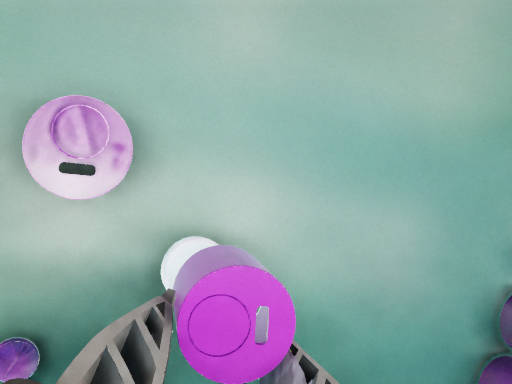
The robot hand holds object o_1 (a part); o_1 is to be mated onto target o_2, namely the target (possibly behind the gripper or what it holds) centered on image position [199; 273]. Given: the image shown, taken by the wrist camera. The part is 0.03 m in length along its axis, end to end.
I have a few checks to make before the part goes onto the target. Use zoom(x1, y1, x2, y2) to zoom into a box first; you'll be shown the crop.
zoom(140, 200, 310, 370)
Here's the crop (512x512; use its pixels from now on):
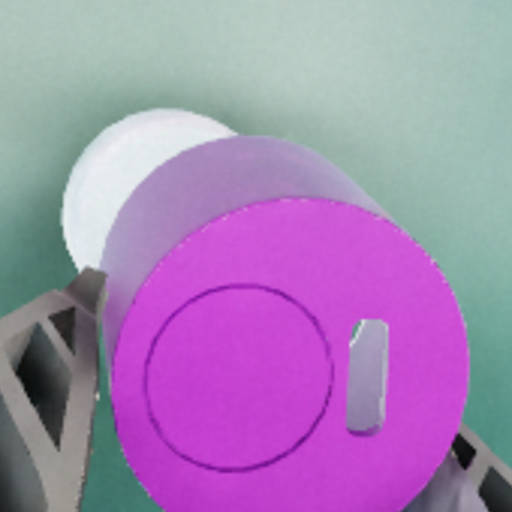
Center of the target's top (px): (178, 220)
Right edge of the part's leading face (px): (385, 271)
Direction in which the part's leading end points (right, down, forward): [-0.20, -0.05, 0.98]
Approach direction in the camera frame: [-0.33, -0.02, 0.94]
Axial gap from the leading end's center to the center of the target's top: 23.0 mm
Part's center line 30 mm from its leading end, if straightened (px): (348, 361)
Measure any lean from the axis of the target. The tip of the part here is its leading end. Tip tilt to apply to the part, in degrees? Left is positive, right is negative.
+8°
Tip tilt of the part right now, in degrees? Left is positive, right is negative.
-8°
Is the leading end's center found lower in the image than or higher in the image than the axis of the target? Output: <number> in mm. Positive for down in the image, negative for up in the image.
1.4
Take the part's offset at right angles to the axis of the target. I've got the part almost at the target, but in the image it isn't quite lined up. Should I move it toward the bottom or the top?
top
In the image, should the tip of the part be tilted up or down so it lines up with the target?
down
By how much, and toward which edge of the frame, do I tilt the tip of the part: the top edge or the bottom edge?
2° toward the bottom edge
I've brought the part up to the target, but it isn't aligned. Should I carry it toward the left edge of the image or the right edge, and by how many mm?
The left edge, 1.2 mm
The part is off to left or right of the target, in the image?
Right
